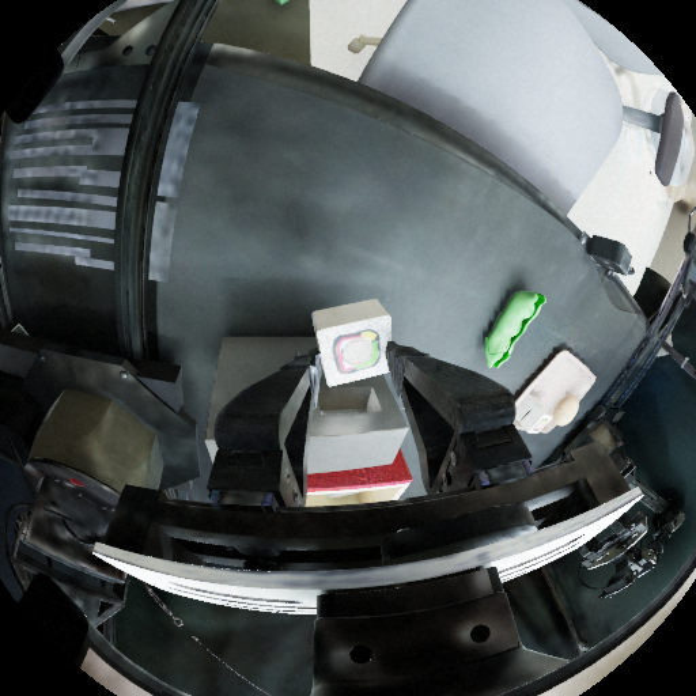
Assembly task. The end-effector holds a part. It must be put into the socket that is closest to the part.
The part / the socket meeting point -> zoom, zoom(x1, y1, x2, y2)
zoom(270, 260, 460, 450)
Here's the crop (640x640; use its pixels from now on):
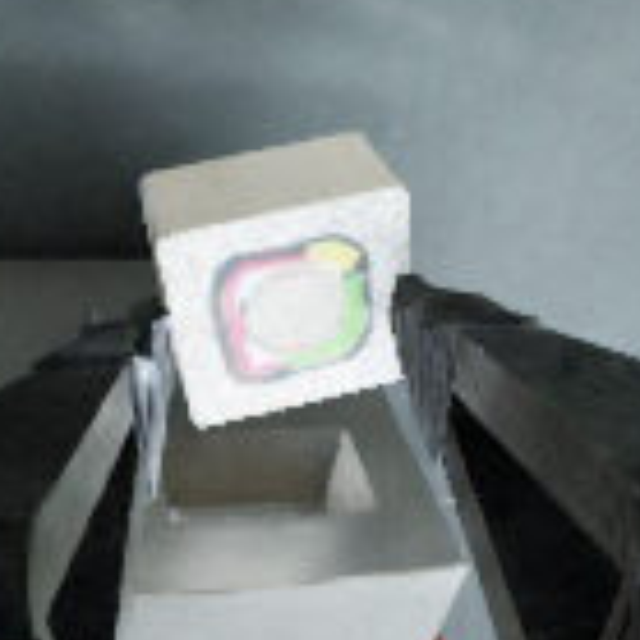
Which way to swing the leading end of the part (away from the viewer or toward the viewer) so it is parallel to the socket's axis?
toward
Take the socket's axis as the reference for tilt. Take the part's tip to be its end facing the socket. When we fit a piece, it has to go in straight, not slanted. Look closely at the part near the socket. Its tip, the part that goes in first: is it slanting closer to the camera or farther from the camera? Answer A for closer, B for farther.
B
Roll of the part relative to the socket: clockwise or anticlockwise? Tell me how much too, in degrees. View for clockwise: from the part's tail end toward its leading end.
anticlockwise, 0.3 degrees
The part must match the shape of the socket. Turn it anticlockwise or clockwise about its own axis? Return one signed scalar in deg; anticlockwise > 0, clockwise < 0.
-0.3
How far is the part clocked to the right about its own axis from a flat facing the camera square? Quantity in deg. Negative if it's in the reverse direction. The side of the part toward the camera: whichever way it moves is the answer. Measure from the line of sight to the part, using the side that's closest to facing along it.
11.0
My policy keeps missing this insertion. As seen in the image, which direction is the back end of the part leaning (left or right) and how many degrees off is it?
Left, 14.4 degrees
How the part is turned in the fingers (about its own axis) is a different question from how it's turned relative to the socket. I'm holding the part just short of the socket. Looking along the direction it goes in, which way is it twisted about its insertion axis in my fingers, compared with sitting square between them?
Counterclockwise
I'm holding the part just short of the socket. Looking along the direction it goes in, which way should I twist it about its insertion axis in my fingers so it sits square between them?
Clockwise
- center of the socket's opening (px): (264, 472)
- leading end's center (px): (289, 366)
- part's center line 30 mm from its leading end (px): (272, 215)
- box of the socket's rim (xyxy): [152, 425, 380, 525]
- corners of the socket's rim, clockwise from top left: (152, 433), (344, 425), (380, 510), (172, 525)
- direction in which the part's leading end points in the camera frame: [0.10, 0.81, 0.57]
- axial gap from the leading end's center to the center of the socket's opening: 26.1 mm
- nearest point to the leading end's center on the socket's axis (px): (288, 365)
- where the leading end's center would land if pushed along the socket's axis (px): (265, 472)
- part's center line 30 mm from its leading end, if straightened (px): (322, 215)
